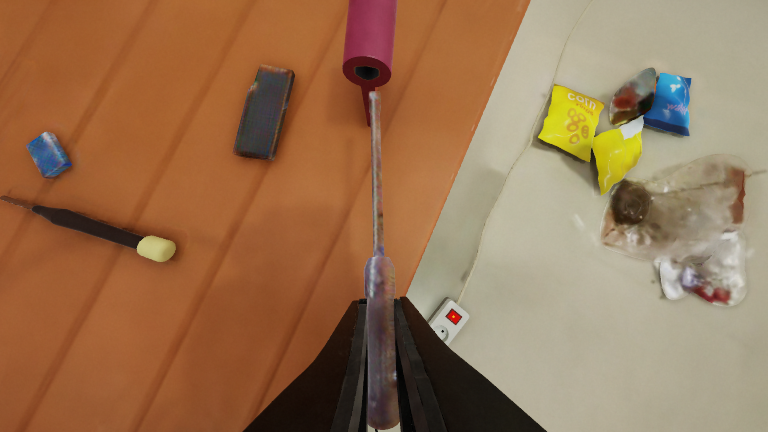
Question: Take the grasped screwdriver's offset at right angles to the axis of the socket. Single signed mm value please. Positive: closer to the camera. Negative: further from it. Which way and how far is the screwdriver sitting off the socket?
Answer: -2.5
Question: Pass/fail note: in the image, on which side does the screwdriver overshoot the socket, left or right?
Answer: Right
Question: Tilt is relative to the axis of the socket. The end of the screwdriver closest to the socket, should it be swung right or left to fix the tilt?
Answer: It should be swung right.
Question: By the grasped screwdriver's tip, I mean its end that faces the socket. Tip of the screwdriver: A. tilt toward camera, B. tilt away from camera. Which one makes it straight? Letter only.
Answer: A
